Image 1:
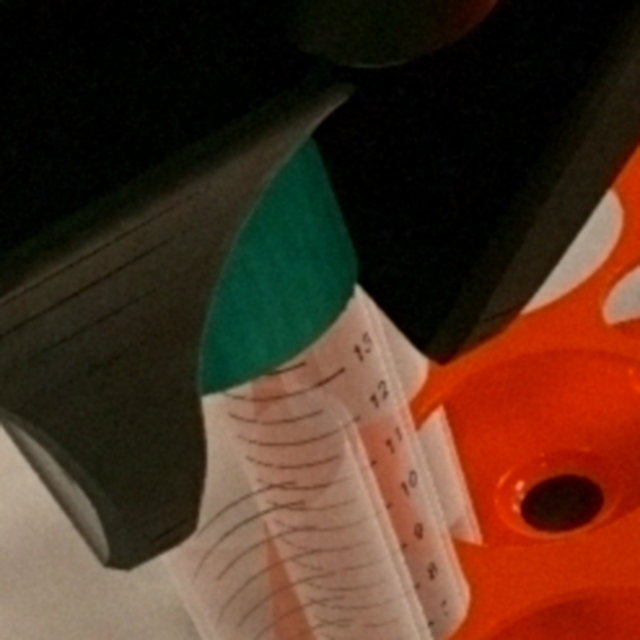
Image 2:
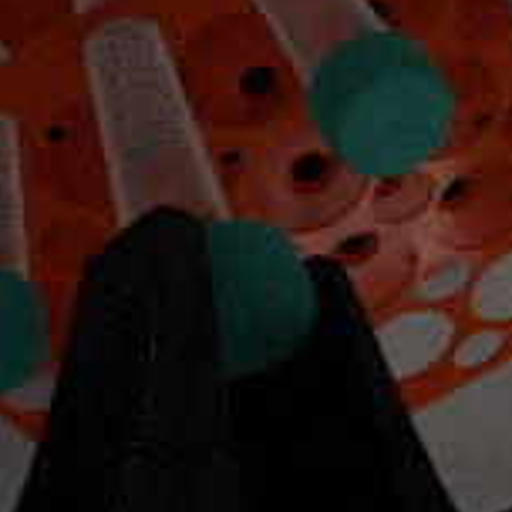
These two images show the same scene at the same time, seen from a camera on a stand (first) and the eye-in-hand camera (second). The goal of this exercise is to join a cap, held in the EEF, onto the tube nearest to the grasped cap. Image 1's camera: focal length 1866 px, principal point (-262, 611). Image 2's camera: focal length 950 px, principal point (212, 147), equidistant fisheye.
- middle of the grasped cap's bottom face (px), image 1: (208, 306)
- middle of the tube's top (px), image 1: (242, 462)
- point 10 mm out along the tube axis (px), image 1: (202, 369)
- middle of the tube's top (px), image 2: (179, 238)
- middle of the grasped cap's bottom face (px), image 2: (225, 278)
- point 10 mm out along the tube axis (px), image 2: (192, 281)
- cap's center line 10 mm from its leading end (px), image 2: (248, 323)
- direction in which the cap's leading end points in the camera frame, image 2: [-0.30, -0.52, 0.80]
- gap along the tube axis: 11.6 mm
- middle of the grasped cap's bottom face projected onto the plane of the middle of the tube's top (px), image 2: (208, 228)
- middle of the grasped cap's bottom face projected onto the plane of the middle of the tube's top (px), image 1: (253, 416)

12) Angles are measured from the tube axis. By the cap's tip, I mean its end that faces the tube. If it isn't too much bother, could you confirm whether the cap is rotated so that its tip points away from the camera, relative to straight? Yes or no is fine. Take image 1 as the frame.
No

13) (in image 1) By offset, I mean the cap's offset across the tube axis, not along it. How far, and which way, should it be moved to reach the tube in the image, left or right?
2.0 mm left

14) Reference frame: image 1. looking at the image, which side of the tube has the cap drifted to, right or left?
right

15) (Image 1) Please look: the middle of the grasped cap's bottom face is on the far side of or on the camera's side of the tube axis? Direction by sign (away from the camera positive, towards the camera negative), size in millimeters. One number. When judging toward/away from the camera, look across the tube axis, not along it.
+4.3

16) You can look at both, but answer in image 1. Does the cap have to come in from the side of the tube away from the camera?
Yes

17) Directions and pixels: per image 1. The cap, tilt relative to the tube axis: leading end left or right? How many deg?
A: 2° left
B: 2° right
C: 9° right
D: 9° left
A

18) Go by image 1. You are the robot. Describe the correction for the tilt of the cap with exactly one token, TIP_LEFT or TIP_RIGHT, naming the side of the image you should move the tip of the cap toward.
TIP_RIGHT

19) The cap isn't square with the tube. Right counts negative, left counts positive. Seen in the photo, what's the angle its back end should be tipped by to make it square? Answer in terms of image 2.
5°
